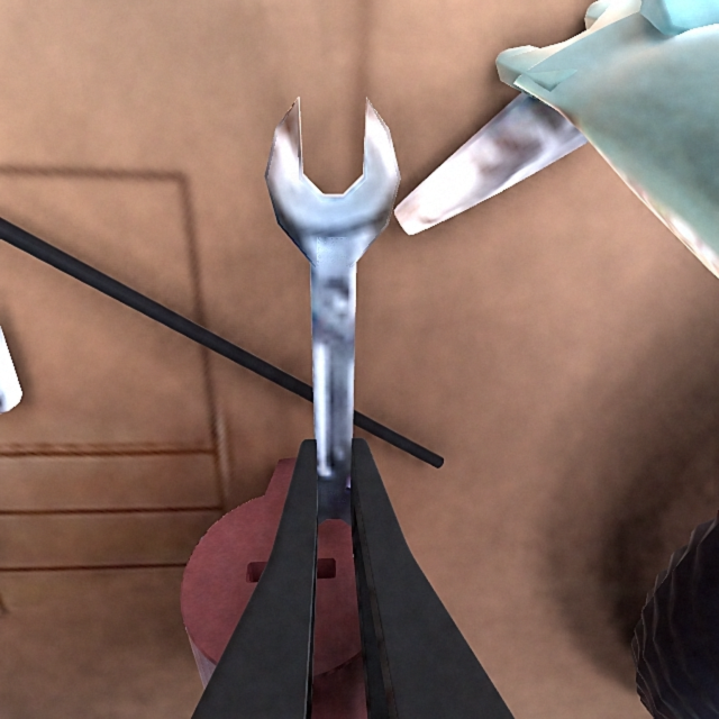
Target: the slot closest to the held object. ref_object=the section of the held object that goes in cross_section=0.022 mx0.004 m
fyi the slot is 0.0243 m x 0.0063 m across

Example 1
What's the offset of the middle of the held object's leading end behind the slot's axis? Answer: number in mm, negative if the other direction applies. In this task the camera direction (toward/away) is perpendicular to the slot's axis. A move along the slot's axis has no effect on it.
+2

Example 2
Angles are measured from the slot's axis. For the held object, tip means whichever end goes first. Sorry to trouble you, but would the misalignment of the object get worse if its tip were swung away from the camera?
No

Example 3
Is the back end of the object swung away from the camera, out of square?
Yes

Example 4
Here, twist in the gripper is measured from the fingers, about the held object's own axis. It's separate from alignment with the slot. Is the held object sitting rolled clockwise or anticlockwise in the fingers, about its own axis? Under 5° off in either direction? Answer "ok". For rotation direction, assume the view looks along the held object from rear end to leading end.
ok

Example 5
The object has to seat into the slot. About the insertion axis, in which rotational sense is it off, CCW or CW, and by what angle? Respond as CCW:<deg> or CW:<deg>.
CW:2

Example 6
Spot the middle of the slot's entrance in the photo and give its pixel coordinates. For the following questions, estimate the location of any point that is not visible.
(291, 570)

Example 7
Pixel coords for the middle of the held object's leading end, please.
(333, 552)

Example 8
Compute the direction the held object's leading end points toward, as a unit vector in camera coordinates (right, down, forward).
[-0.02, 0.86, 0.52]

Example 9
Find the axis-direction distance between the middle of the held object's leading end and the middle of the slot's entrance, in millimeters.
4 mm

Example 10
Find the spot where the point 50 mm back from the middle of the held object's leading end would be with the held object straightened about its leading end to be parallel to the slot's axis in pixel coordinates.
(331, 411)

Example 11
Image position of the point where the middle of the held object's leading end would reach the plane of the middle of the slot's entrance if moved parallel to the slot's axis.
(334, 560)

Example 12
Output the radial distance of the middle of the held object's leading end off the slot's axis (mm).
12 mm
